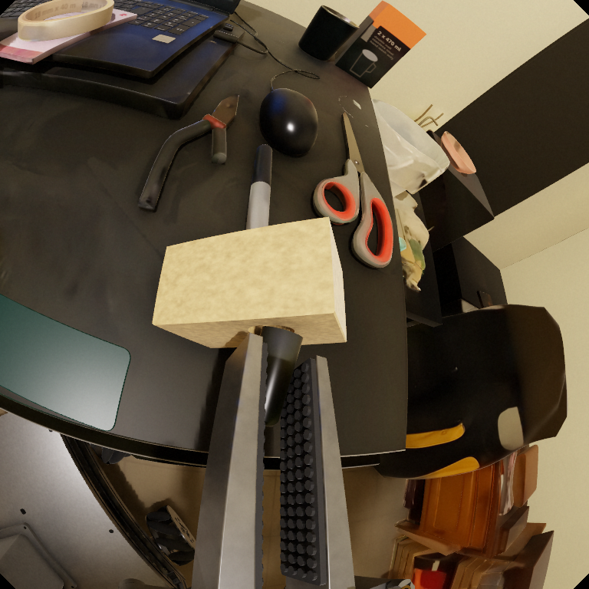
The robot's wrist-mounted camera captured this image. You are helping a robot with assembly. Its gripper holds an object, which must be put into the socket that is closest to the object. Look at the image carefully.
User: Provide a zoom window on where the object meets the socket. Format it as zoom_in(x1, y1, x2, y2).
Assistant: zoom_in(220, 300, 340, 420)
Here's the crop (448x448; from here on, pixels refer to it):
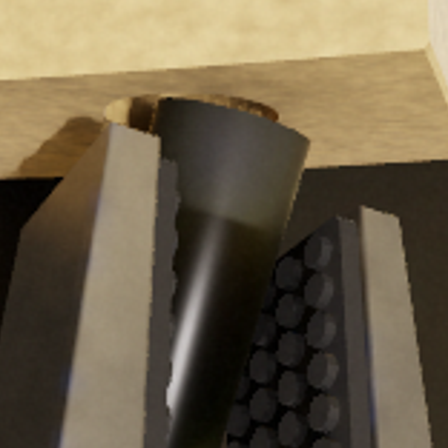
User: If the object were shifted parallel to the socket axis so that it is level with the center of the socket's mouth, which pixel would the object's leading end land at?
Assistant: (234, 101)
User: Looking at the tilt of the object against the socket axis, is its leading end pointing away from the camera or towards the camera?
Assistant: towards
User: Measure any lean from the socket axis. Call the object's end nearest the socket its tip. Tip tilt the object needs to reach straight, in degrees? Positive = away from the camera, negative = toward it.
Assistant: +4.5°
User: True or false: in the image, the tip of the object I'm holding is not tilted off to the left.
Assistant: True
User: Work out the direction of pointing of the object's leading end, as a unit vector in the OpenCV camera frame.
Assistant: [0.26, -0.92, 0.30]
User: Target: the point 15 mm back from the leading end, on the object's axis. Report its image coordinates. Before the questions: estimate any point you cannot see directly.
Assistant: (192, 271)
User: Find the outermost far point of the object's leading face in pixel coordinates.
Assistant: (233, 135)
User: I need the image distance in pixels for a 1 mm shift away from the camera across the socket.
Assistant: 2.4
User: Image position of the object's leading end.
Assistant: (234, 122)
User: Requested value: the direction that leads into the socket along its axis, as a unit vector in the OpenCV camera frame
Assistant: [0.00, -0.93, 0.37]
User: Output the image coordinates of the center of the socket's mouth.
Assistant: (191, 116)
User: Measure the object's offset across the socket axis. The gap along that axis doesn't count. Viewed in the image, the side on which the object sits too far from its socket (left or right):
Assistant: Right
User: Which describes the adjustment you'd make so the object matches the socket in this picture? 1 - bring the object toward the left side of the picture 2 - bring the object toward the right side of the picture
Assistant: 1
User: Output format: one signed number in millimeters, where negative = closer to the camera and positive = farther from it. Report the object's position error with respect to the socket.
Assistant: -6.2
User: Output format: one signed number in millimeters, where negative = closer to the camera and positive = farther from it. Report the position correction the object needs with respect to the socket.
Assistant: 6.2
